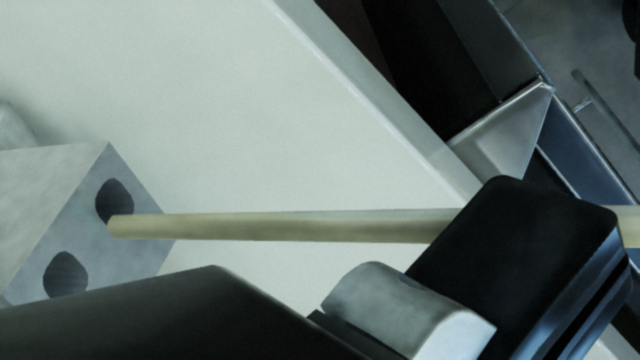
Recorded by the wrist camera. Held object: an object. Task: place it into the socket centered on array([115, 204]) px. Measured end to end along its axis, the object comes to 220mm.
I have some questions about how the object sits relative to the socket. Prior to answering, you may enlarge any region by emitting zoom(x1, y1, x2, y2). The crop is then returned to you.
zoom(30, 80, 270, 320)
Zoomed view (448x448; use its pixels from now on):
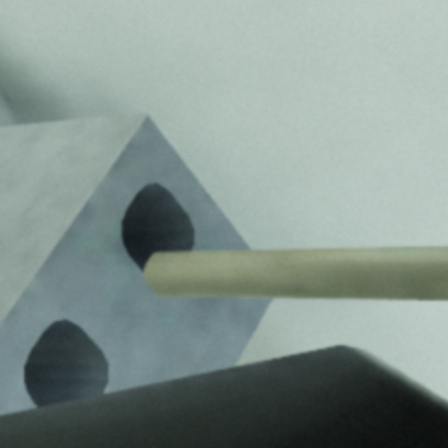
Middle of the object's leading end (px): (160, 274)
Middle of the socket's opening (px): (159, 232)
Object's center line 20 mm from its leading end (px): (300, 274)
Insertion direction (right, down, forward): [-0.87, 0.04, 0.50]
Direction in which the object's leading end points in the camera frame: [-0.87, 0.03, 0.49]
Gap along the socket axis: 6 mm
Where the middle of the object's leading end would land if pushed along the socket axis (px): (119, 274)
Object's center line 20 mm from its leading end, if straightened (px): (299, 271)
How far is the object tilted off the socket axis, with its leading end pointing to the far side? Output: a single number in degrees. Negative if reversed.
0
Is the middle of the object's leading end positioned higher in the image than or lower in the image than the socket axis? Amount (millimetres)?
5 mm lower
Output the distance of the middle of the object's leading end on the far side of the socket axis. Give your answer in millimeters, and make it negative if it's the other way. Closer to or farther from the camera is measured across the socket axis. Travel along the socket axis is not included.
-6
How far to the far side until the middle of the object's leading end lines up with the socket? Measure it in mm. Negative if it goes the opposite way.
6
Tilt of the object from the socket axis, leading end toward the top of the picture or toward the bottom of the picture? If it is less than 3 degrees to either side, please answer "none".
none
